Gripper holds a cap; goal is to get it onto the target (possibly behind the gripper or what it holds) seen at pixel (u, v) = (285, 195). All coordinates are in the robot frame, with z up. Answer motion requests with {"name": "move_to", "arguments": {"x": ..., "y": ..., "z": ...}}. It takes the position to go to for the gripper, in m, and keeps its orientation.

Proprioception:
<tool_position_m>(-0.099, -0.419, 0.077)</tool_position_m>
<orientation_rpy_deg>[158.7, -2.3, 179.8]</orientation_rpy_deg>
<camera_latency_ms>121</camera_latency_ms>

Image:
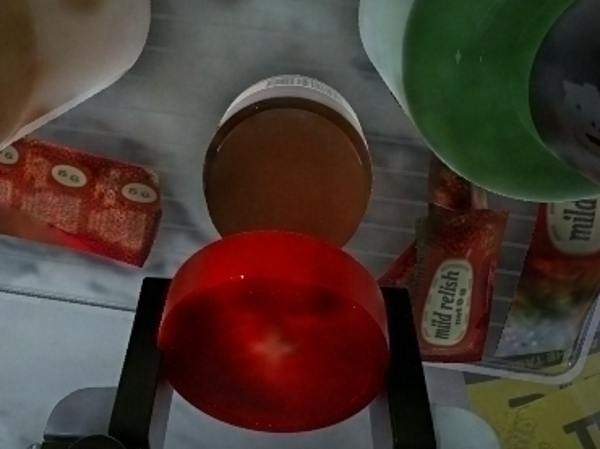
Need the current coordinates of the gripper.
(-0.099, -0.419, 0.077)
